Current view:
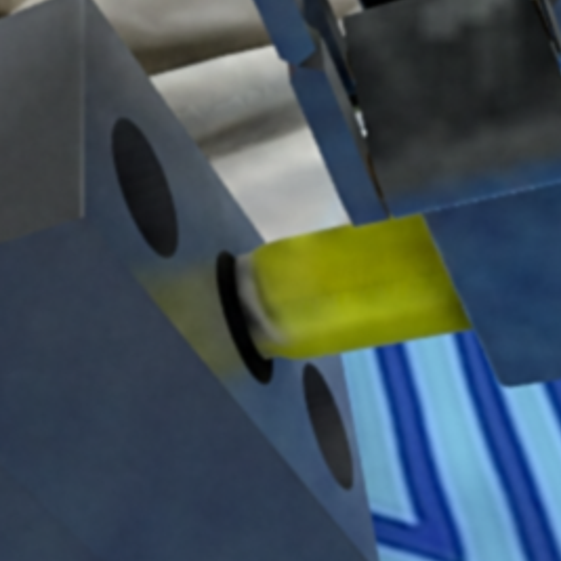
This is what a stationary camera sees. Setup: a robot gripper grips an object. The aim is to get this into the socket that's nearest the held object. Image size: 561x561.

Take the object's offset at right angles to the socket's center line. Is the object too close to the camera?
No.

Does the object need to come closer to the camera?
Yes.

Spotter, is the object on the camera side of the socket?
No

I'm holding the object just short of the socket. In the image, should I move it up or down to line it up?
down

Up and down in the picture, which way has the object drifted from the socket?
Up

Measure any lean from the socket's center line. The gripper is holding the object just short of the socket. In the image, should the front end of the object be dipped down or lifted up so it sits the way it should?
down

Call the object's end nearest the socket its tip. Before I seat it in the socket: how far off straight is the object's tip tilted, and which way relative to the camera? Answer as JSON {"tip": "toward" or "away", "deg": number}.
{"tip": "toward", "deg": 3}
